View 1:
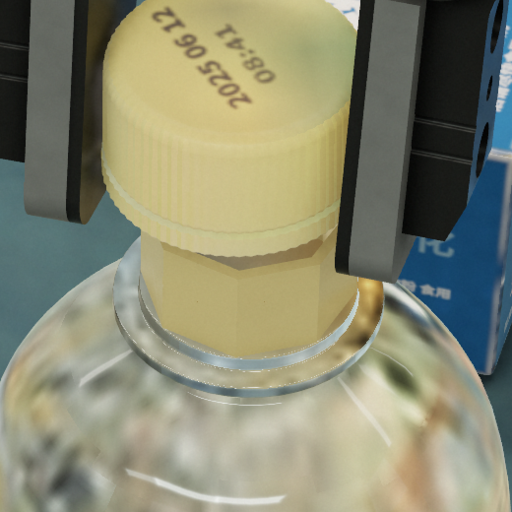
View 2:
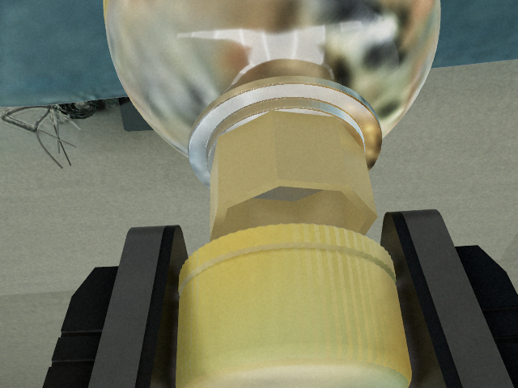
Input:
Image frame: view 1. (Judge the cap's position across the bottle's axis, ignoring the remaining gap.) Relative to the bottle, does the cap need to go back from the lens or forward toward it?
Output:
Back from the lens, 1 mm.

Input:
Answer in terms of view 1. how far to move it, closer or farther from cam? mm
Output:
farther, 1 mm

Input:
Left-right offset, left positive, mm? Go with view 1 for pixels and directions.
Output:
2 mm

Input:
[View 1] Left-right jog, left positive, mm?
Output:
-2 mm
